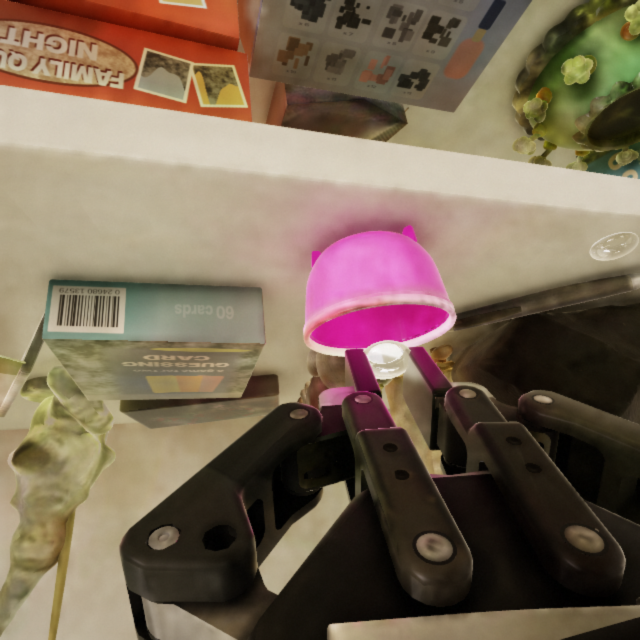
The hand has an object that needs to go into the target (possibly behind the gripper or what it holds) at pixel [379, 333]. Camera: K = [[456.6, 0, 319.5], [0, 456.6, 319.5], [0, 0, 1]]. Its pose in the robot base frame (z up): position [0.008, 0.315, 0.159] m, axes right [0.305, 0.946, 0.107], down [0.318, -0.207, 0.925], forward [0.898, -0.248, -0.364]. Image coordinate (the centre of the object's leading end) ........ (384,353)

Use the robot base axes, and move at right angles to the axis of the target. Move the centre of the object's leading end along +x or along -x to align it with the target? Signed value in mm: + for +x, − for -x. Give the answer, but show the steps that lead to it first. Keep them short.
Move right ≈ -0.6 mm, along [0.13, 0.99, 0.00]
Move farther from the camera ≈ 0.2 mm, along [0.99, -0.13, 0.00]
x: -0.6 × 0.13 + 0.2 × 0.99 = 0.1 mm
Answer: 0.1
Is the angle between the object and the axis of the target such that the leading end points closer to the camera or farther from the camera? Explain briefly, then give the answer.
If it were straight, the object would be seen about 74° from end-on
It's seen about 53° from end-on
Its tail end leans 74 - 53 = 21° closer to the camera, so its leading end points farther from the camera
Answer: Farther
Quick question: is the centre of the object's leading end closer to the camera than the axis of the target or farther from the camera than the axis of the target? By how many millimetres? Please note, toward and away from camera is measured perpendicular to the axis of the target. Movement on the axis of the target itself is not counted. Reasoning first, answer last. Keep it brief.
Leading end at (384,353), target at (379,333)
Gap along the axis ≈ 8.1 mm
Pushed straight in, it lands at (381,333)
Its miss has a component of 0.1 px closer to the camera
Scale that way ≈ 0.83 px/mm
Offset = 0.1 / 0.83 = 0.1 mm
Answer: 0.1 mm closer
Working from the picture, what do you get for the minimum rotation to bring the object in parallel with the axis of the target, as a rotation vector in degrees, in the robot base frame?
[4, 21, 0]
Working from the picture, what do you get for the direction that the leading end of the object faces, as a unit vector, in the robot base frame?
[0.35, -0.07, -0.93]
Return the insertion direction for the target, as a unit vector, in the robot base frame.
[0.00, 0.00, -1.00]
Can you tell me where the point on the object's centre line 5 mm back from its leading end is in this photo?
(386,364)
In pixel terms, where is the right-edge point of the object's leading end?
(409,349)
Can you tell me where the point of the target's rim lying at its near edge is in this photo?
(375,307)
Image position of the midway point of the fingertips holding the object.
(383,372)
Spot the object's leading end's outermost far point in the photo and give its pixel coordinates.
(386,367)
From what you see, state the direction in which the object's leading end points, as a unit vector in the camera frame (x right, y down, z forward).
[-0.06, -0.74, 0.67]
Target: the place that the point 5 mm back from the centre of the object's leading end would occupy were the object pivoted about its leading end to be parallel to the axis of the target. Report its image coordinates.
(386,366)
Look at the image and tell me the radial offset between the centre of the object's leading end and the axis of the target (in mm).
0.6
